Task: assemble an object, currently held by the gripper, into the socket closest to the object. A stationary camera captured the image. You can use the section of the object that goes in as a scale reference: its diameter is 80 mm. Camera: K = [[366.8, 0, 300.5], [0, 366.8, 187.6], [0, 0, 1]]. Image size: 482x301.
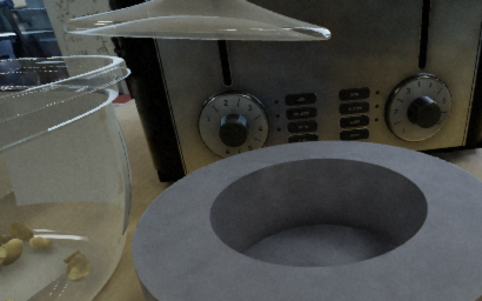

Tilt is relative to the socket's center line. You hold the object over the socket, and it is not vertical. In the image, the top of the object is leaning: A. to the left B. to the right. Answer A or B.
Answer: B
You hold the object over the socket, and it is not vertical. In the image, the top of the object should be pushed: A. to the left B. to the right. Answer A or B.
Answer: A
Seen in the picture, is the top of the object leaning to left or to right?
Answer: right
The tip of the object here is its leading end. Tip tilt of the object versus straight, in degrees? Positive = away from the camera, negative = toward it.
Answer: -3°
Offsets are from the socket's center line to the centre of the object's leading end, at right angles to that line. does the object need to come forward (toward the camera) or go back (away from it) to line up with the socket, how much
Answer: forward, 8 mm
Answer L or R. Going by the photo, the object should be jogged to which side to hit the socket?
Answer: R
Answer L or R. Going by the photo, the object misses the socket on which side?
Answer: L
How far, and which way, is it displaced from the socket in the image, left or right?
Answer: 32 mm left
